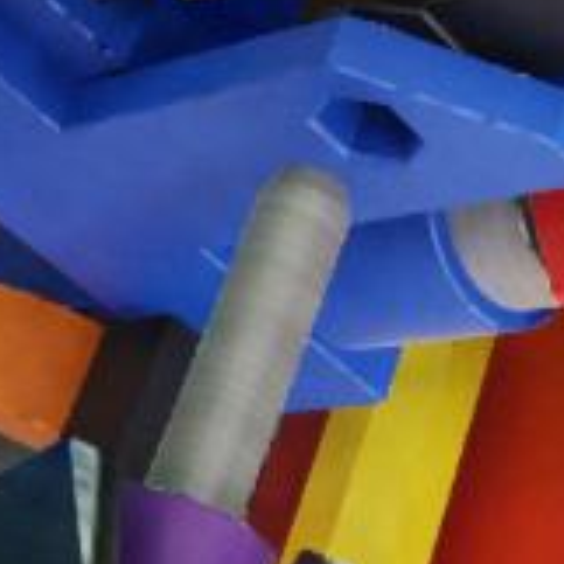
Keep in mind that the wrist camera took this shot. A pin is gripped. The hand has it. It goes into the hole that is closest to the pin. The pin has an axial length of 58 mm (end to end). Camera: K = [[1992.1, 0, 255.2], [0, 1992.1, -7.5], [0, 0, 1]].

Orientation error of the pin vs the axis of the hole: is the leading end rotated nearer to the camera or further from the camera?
nearer

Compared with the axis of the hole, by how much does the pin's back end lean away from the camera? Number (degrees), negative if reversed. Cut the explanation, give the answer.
+6
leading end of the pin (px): (314, 182)
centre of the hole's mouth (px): (366, 131)
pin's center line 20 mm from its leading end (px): (231, 399)
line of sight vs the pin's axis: 67°
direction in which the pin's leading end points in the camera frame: [0.34, -0.82, 0.46]
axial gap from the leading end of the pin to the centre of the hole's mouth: 6.6 mm
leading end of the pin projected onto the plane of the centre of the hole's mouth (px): (338, 119)
